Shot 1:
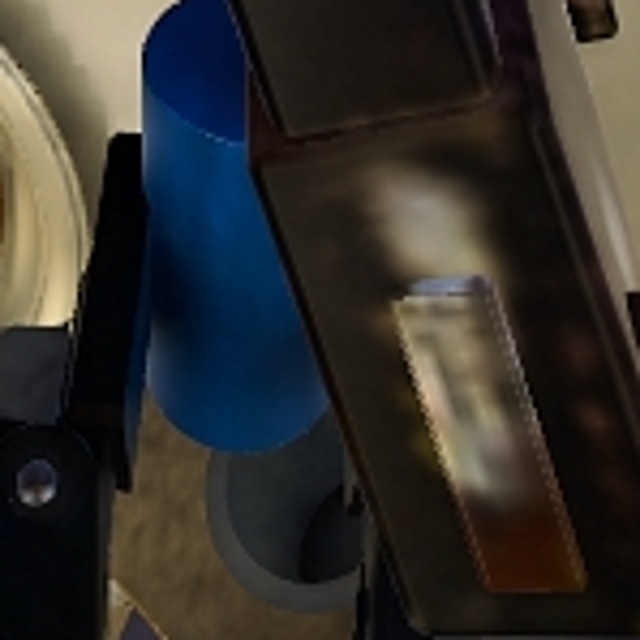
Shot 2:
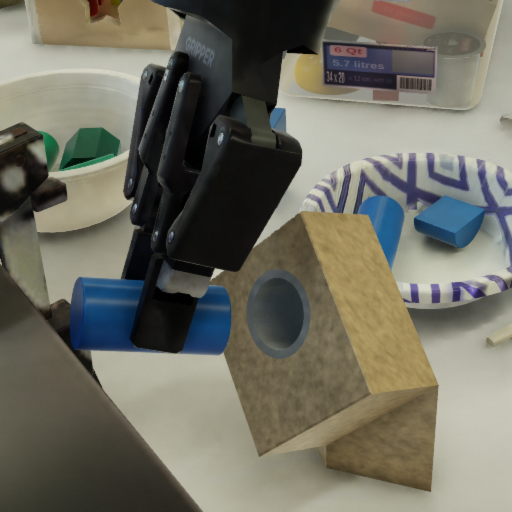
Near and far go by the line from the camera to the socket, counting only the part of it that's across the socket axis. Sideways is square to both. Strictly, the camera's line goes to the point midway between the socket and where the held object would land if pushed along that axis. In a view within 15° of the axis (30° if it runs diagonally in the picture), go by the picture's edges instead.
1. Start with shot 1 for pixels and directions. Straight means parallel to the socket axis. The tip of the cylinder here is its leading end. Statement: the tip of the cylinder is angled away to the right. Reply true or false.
false
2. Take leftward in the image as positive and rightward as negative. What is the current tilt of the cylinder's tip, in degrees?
22°
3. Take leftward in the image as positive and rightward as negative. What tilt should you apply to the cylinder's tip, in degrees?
-22°
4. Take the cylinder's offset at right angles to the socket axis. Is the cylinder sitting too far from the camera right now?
Yes
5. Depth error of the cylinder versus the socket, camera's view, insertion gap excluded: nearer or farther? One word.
farther
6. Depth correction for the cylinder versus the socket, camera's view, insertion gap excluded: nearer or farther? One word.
nearer
